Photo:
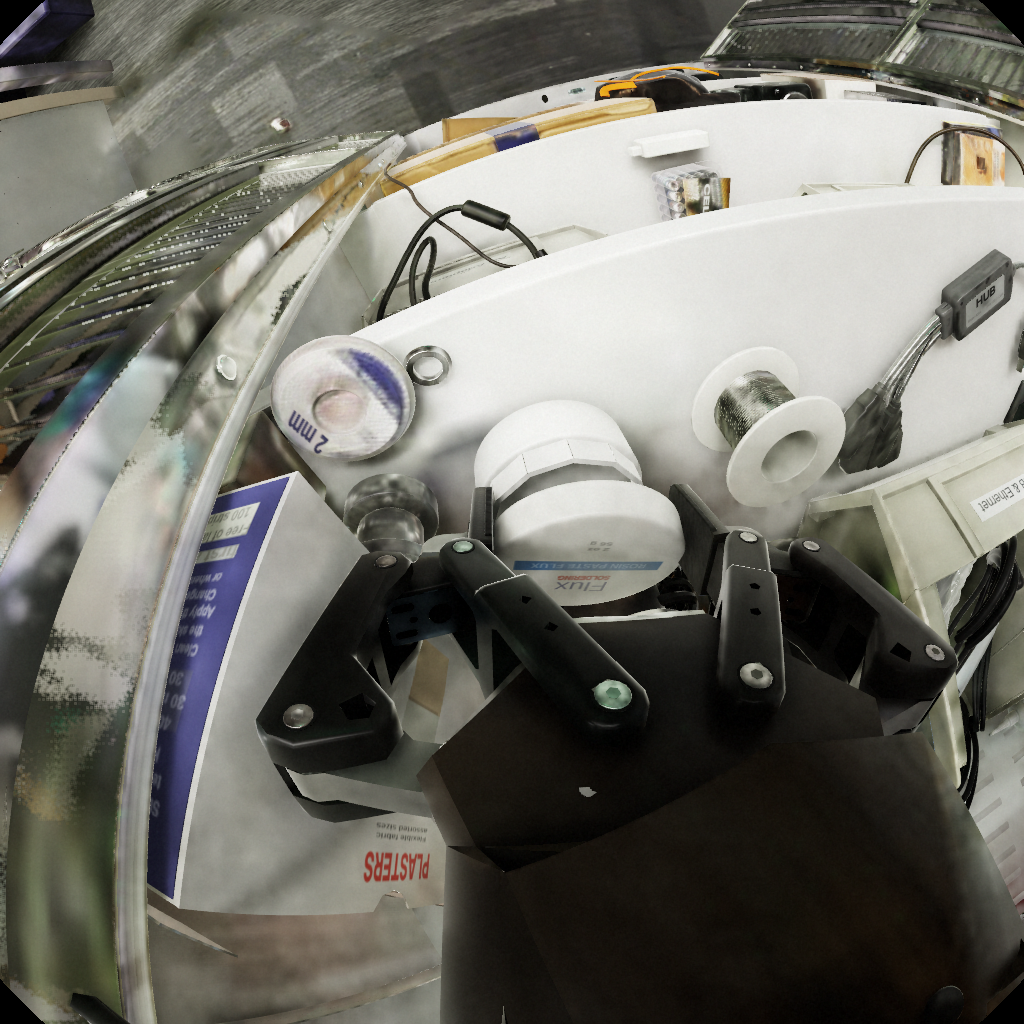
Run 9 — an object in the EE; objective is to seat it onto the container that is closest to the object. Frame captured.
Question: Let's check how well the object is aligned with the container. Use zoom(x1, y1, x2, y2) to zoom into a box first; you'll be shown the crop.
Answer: zoom(400, 280, 730, 610)
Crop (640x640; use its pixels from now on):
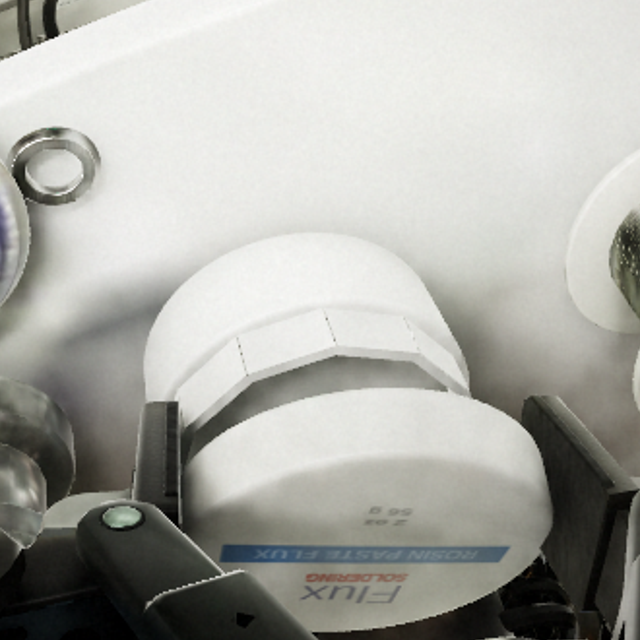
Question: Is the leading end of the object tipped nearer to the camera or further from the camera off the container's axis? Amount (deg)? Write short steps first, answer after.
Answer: If it were straight, the object would be seen about 53° from end-on
It's seen about 60° from end-on
Its rear end leans 60 - 53 = 7° further from the camera, so its leading end points nearer to the camera
Final answer: 7° nearer
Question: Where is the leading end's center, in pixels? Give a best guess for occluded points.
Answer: (358, 495)
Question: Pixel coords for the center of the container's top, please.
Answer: (327, 465)
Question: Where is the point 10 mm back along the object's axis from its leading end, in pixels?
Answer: (365, 547)
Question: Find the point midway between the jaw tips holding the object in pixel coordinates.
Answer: (349, 435)
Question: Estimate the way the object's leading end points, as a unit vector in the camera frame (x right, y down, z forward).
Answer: [-0.04, -0.84, 0.55]
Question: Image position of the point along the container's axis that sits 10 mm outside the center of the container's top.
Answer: (340, 508)
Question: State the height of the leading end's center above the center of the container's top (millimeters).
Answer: 9.5
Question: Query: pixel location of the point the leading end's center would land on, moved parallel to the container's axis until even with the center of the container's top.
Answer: (345, 454)
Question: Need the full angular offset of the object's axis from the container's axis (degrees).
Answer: 11
